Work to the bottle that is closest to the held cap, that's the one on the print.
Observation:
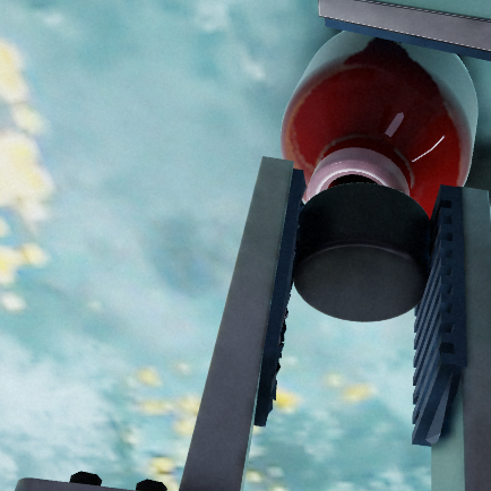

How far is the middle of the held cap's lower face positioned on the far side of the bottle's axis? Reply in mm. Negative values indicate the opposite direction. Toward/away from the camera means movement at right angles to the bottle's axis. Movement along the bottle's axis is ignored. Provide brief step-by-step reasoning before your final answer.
Leading end at (364, 228), bottle at (356, 206)
Gap along the axis ≈ 15.4 mm
Pushed straight on, it lands at (376, 188)
Its miss has a component of 23.4 px nearer to the camera
Scale that way ≈ 4.03 px/mm
Offset = 23.4 / 4.03 = 5.8 mm
So: -5.8

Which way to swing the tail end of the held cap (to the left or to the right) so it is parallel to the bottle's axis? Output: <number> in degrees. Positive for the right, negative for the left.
-10

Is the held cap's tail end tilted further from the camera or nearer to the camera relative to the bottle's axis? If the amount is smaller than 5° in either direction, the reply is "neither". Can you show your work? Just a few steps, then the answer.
Leading end at (364, 228)
10 mm back along its center line: (361, 268)
If it were straight, that would be at (355, 257)
The difference has a component of 10.1 px further from the camera
At about 4.33 px/mm, that's 10.1 / 4.33 = 2.3 mm
Its tail end leans asin(2.3 / 10) = 13° that way, so its leading end points nearer to the camera
So: Further

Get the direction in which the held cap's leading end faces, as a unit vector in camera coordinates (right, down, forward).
[0.05, -0.75, 0.66]

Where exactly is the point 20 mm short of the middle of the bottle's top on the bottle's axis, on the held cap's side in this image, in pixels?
(337, 260)

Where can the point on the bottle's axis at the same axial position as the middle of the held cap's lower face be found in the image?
(342, 246)
